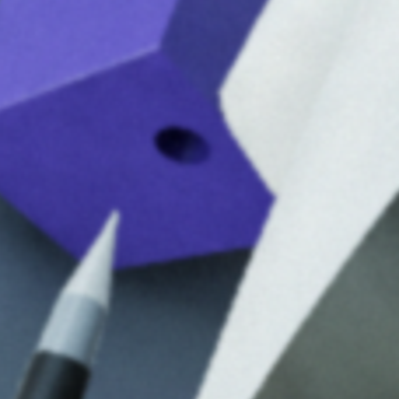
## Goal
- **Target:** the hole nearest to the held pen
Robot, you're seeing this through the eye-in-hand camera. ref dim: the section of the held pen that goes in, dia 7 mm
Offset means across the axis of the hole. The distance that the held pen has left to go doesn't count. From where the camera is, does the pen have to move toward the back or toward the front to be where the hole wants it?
back
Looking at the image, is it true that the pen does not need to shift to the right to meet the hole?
No
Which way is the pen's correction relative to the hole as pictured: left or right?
Right
